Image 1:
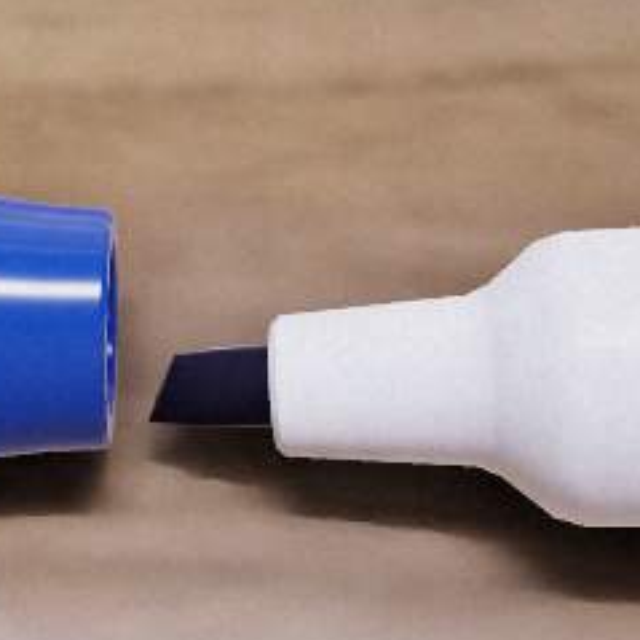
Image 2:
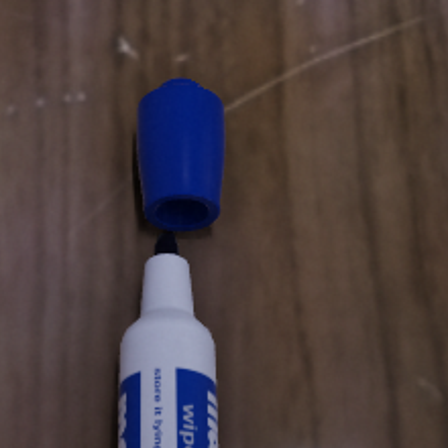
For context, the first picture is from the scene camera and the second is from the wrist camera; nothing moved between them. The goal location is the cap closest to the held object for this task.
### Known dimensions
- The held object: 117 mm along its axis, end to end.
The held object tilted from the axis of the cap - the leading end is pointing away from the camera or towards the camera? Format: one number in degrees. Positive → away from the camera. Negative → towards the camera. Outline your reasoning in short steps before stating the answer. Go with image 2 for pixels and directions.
Leading end at (163, 231)
30 mm back along its center line: (164, 362)
If it were straight, that would be at (165, 370)
The difference has a component of 7.1 px towards the camera
At about 1.82 px/mm, that's 7.1 / 1.82 = 3.9 mm
Its tail end leans asin(3.9 / 30) = 7° that way, so its leading end points away from the camera
Answer: 7
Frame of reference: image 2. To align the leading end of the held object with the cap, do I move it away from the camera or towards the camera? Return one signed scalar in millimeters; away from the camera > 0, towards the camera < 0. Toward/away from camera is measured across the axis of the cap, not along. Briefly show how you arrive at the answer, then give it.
Image 2: leading end at (163, 231), cap at (182, 213)
Image 1: leading end at (144, 401), cap at (112, 327)
Let g be the gap along the axis, d the offset away from image 2's camera, and s the offset to the right in image 2
s ≈ -3.7 mm
In image 2 it looks 3.4 mm out along the axis: 0.87 g + 0.49 d + 0.01 s = 3.4
In image 1 it looks 2.2 mm out along the axis: 1.0 g + 0.05 d + 0.02 s = 2.2
Solving: g = 2.1 mm, d = 3.3 mm
Answer: -3.3
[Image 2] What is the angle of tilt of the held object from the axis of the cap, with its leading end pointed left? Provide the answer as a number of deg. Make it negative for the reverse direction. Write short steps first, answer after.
Leading end at (163, 231)
30 mm back along its center line: (164, 362)
If it were straight, that would be at (165, 370)
The difference has a component of 0.1 px left
At about 5.21 px/mm, that's 0.1 / 5.21 = 0.0 mm
Its tail end leans asin(0.0 / 30) = 0° that way
Answer: 0
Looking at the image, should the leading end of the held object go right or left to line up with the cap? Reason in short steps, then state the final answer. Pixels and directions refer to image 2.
Leading end at (163, 231), cap at (182, 213)
Gap along the axis ≈ 2.1 mm
Pushed straight in, it lands at (163, 222)
Its miss has a component of 18.5 px left
Scale that way ≈ 4.97 px/mm
Offset = 18.5 / 4.97 = 3.7 mm
Answer: right
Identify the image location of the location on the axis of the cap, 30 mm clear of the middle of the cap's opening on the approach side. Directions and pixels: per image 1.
(582, 336)
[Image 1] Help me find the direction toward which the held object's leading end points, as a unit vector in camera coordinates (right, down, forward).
[-0.98, 0.06, 0.18]
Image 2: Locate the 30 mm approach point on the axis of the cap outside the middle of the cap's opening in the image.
(184, 354)
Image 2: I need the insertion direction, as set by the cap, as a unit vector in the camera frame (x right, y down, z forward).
[-0.01, -0.97, 0.26]
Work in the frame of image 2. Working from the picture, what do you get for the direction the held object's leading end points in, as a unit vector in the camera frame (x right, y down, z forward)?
[-0.01, -0.92, 0.38]
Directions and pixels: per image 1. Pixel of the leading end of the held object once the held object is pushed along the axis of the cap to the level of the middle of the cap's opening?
(112, 401)
